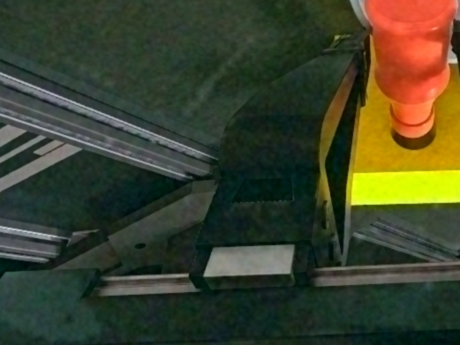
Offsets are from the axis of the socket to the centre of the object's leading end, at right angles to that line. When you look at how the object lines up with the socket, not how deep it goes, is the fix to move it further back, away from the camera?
Yes
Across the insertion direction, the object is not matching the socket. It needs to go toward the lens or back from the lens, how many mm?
Back from the lens, 2 mm.
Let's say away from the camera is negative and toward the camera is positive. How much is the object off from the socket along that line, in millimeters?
+2 mm
